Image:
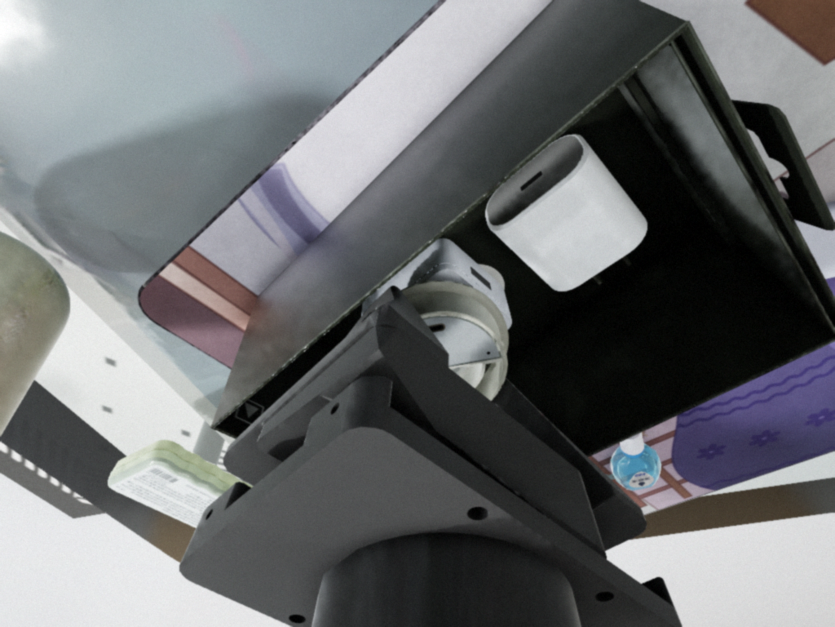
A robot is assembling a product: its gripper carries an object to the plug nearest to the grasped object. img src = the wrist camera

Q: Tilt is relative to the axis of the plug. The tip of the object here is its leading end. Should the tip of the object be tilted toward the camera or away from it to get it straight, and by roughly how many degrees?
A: Toward the camera, 12°
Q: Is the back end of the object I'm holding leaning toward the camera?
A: Yes.
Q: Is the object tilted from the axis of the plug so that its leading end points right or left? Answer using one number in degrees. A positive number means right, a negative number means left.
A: -1
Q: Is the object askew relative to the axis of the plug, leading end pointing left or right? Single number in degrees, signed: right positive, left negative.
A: -1
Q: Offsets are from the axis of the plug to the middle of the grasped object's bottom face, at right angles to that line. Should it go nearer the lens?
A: No
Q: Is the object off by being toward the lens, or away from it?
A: Toward the lens, 2.8 mm.
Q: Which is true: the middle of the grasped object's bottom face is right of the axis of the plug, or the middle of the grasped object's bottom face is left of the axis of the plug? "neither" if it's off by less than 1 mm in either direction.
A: neither
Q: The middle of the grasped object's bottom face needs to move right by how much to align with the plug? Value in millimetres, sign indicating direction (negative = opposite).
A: -0.4
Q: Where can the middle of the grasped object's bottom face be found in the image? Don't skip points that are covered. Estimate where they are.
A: (437, 343)
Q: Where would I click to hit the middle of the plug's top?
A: (435, 331)
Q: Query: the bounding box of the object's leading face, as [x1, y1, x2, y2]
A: [366, 279, 507, 399]
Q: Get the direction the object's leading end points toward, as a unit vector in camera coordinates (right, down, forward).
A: [-0.03, -0.48, 0.88]
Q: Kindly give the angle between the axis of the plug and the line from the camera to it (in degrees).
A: 44 degrees
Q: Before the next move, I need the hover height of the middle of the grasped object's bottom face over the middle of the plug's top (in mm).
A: 10.0 mm
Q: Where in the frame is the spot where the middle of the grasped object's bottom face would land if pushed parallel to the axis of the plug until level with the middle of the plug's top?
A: (435, 326)
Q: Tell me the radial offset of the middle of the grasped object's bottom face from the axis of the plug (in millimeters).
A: 2.9 mm
